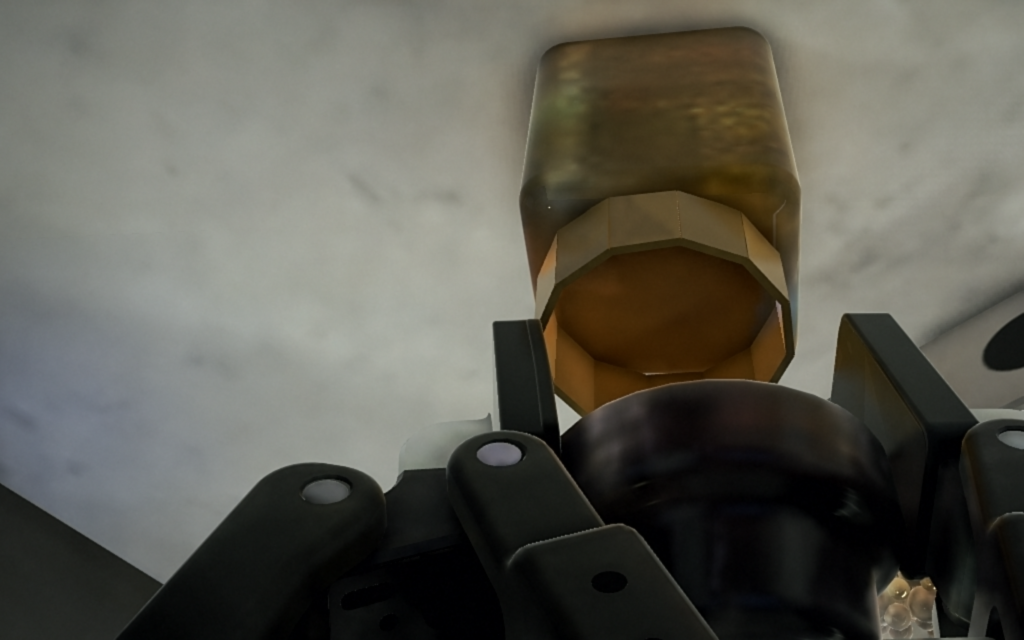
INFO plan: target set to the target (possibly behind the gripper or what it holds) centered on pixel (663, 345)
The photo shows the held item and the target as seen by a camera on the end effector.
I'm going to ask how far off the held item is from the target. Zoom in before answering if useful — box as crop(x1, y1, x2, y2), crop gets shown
crop(450, 80, 1010, 640)
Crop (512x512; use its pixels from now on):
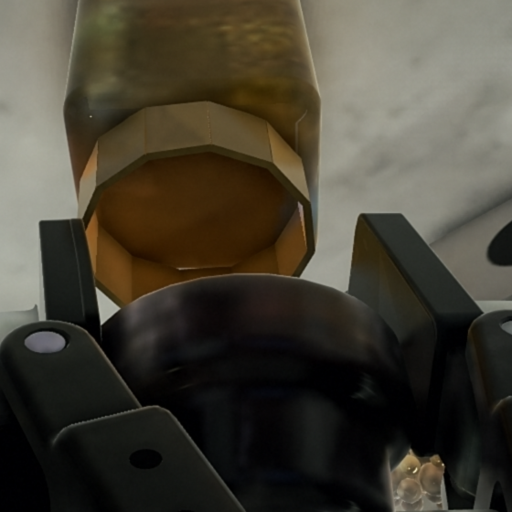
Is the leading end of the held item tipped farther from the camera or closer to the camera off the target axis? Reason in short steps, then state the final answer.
Leading end at (235, 362)
20 mm back along its center line: (249, 483)
If it were straight, that would be at (246, 472)
The difference has a component of 12.3 px farther from the camera
At about 4.78 px/mm, that's 12.3 / 4.78 = 2.6 mm
Its rear end leans asin(2.6 / 20) = 7° that way, so its leading end points closer to the camera
Answer: closer
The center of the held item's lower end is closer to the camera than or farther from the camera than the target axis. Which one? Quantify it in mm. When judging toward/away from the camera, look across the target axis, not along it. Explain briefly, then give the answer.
Leading end at (235, 362), target at (195, 242)
Gap along the axis ≈ 24.1 mm
Pushed straight on, it lands at (225, 256)
Its miss has a component of 16.4 px farther from the camera
Scale that way ≈ 4.67 px/mm
Offset = 16.4 / 4.67 = 3.5 mm
Answer: 3.5 mm farther
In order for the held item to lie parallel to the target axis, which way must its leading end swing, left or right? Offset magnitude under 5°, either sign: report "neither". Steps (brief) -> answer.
Leading end at (235, 362)
20 mm back along its center line: (249, 483)
If it were straight, that would be at (246, 472)
The difference has a component of 2.4 px right
At about 7.63 px/mm, that's 2.4 / 7.63 = 0.3 mm
Its rear end leans asin(0.3 / 20) = 1° that way, so its leading end points left
Answer: neither
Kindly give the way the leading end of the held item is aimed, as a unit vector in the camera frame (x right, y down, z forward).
[0.03, -0.71, 0.70]
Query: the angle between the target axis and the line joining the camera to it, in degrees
40
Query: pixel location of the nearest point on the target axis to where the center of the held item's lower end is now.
(202, 347)
